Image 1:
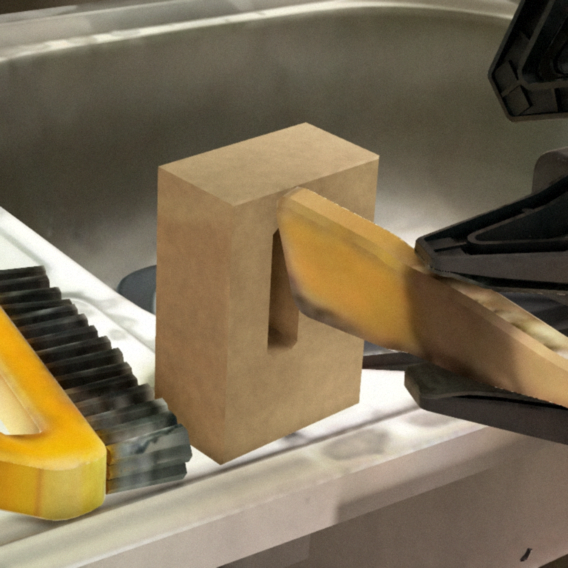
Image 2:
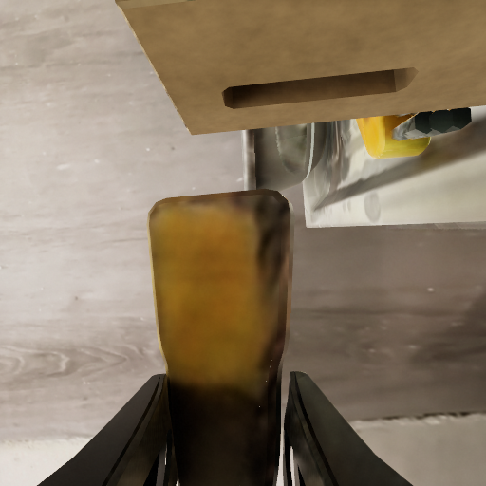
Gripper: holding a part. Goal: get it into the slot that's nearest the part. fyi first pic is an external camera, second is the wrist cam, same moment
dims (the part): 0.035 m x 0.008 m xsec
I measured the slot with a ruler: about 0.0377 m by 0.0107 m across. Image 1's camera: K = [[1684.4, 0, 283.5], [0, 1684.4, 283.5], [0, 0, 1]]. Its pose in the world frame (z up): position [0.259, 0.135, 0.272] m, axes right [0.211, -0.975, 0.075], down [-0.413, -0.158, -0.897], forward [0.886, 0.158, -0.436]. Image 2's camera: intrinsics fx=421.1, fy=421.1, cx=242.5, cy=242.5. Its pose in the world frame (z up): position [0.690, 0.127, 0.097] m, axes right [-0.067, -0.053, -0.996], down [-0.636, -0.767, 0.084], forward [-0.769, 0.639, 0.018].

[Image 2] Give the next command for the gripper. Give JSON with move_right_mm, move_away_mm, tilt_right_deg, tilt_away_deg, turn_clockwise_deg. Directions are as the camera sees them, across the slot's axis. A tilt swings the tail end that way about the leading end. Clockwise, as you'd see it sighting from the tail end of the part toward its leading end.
{"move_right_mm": 23.3, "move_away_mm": -14.1, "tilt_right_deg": 2, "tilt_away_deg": 0, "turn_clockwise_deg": 14}
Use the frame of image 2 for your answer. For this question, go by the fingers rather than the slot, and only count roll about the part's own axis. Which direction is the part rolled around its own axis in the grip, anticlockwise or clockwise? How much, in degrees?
anticlockwise, 18 degrees
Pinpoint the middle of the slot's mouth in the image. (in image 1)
[285, 289]
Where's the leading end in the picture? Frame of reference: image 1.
[291, 246]
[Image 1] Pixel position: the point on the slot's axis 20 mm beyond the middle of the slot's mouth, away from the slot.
[339, 319]
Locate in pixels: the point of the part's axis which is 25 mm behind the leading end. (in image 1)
[365, 281]
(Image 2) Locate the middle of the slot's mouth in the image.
[316, 89]
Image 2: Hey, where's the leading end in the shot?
[217, 194]
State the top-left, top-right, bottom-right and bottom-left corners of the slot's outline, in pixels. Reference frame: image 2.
[220, 87], [422, 66], [404, 91], [225, 109]
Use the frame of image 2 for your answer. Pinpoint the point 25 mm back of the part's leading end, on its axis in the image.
[221, 302]
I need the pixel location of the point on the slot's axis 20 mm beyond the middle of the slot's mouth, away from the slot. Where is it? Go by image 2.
[326, 188]
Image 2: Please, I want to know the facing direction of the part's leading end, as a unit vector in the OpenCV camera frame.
[-0.04, -1.00, 0.07]
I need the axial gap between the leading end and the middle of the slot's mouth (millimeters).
16 mm
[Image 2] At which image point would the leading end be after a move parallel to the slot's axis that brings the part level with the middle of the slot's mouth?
[211, 126]
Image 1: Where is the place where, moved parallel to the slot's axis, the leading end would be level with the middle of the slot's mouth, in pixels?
[246, 222]
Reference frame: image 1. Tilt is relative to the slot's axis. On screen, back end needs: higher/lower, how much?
Lower, 2°
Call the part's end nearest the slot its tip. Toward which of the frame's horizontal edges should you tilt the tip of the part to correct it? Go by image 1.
Toward the top edge
